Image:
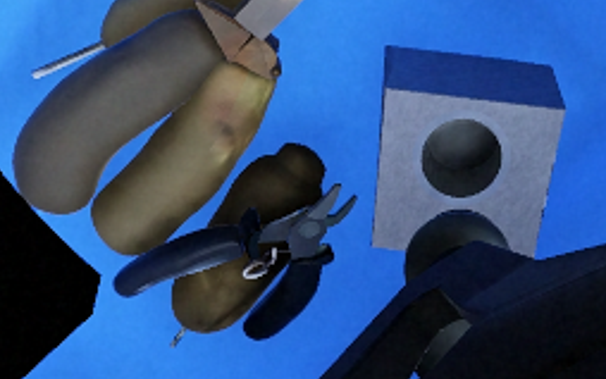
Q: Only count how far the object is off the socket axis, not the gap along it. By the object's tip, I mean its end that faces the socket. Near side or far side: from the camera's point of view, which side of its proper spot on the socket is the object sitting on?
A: Near side

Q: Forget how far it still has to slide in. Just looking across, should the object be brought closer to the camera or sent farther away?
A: farther away

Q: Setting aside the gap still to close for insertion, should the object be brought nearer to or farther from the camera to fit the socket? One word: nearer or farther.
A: farther

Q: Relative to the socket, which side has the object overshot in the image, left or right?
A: Right

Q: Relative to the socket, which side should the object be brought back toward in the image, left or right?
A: Left

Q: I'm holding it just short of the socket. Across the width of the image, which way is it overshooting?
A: To the right.
